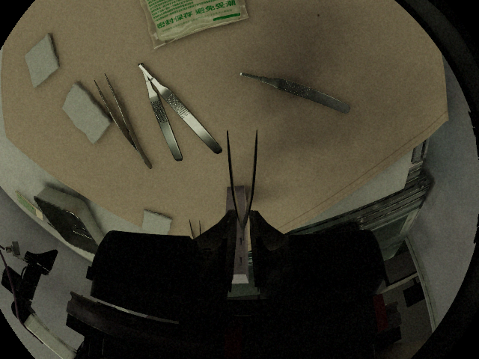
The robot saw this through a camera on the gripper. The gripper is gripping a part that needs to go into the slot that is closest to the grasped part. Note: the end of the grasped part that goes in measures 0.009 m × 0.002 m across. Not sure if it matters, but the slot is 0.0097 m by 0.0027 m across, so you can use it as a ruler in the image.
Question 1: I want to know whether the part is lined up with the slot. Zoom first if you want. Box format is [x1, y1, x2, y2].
[180, 200, 280, 300]
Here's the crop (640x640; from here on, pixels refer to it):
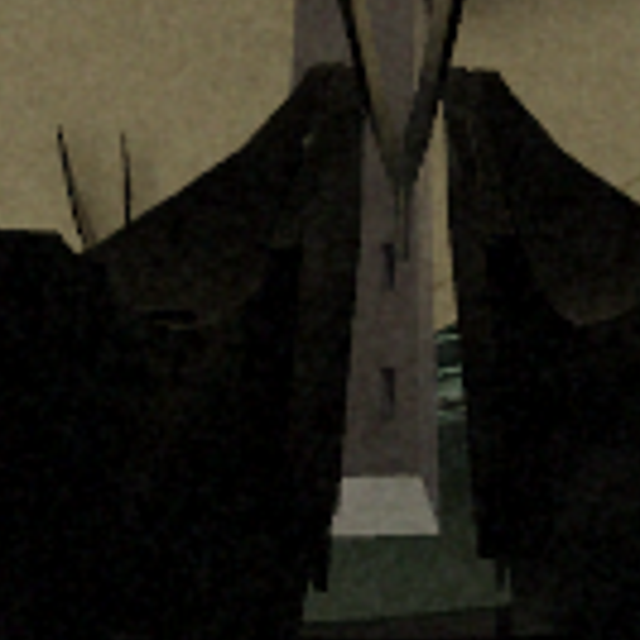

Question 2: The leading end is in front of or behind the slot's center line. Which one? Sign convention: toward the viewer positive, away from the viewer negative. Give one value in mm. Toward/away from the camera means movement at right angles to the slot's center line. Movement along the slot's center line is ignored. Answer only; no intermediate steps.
2.3

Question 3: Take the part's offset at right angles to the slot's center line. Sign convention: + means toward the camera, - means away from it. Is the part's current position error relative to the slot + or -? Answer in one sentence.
The error is +.
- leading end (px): (401, 246)
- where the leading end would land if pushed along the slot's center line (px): (408, 273)
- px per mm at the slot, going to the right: 5.9
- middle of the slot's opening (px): (387, 266)
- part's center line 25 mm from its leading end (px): (401, 192)
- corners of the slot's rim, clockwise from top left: (379, 242), (394, 241), (395, 291), (378, 292)
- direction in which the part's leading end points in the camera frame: [0.02, 0.59, 0.81]

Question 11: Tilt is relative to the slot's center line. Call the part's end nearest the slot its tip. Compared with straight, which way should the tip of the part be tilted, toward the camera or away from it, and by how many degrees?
Toward the camera, 11°

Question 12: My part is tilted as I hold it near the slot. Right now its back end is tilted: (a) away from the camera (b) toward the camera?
b
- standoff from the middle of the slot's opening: 10.0 mm

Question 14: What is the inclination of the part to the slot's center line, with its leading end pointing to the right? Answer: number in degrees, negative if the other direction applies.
-4

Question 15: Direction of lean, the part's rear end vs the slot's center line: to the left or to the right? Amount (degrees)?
4 degrees right

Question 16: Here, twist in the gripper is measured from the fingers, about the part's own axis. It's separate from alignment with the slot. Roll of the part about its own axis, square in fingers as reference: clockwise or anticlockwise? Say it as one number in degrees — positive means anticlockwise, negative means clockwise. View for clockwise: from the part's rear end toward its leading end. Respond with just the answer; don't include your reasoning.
1
